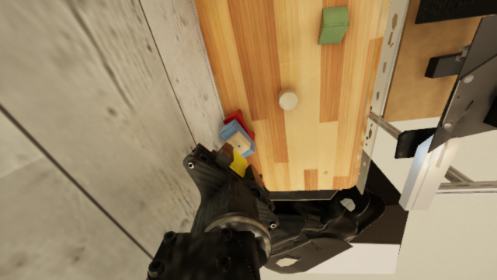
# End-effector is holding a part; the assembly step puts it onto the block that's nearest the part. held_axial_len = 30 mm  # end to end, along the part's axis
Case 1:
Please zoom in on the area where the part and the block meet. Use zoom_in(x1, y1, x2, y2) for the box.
zoom_in(190, 100, 290, 200)
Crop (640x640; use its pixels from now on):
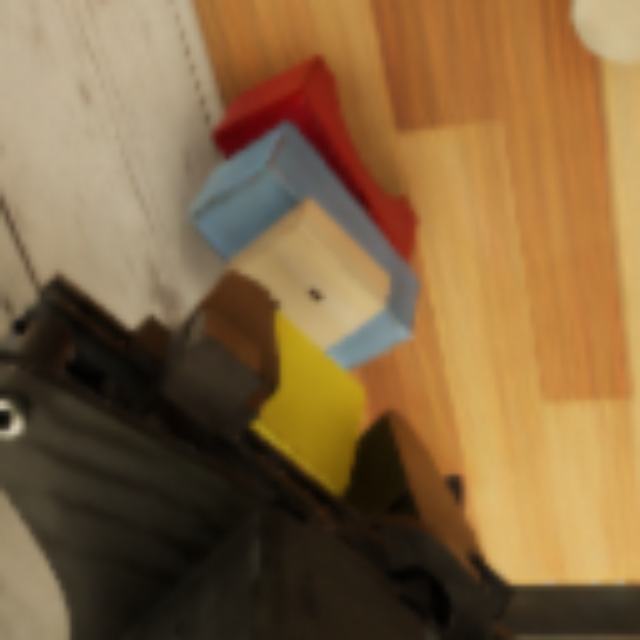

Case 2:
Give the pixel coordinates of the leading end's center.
[270, 381]

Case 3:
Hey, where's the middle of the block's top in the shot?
[299, 299]

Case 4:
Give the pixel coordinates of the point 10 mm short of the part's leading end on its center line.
[258, 413]

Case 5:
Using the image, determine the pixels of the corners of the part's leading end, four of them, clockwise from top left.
[172, 372], [268, 297], [370, 390], [271, 457]

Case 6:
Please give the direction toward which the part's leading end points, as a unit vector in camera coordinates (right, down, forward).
[0.15, -0.51, 0.85]

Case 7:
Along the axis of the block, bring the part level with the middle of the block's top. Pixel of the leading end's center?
[306, 276]

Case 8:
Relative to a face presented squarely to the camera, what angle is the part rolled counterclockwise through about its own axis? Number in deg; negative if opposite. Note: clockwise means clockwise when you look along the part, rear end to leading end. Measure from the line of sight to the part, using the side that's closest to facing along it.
-27

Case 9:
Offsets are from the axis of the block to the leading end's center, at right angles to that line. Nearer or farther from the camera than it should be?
nearer

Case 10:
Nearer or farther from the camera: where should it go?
farther
